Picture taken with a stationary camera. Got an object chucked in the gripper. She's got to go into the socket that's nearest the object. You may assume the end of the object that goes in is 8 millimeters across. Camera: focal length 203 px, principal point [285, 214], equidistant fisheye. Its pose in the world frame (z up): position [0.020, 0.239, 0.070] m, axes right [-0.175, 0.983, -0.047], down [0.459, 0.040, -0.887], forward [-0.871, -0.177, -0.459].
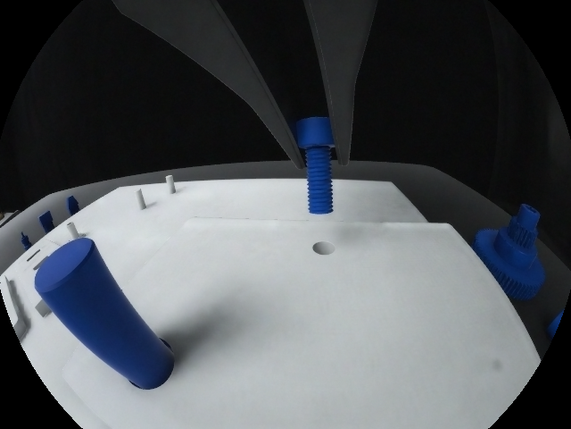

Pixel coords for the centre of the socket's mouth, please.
[324, 247]
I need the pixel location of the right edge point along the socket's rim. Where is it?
[335, 248]
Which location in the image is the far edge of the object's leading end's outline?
[321, 208]
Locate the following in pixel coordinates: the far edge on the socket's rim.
[324, 241]
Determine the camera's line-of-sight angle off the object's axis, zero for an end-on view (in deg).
78.0 degrees
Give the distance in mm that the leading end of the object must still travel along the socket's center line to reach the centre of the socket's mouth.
20 mm
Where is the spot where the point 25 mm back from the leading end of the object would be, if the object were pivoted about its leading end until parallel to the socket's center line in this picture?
[321, 130]
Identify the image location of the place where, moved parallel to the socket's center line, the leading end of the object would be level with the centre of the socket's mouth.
[318, 260]
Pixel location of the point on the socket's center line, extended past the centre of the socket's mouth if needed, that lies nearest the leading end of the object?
[326, 200]
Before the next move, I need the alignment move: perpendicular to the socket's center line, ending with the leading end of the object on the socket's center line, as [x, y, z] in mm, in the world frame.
[-8.5, 1.9, 0.0]
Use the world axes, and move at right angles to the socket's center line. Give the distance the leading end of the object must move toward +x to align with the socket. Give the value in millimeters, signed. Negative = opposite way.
-9
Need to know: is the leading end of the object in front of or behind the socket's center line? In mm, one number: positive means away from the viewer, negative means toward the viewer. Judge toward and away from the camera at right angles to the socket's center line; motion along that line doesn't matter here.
-9
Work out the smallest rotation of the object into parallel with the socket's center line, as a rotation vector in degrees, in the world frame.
[-4, 14, 0]
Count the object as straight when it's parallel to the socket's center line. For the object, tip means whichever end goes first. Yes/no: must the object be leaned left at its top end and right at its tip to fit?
no
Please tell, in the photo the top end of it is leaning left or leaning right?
left
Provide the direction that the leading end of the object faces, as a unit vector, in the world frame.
[0.25, 0.06, -0.97]
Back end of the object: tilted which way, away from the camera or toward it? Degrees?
Away from the camera, 14.4°
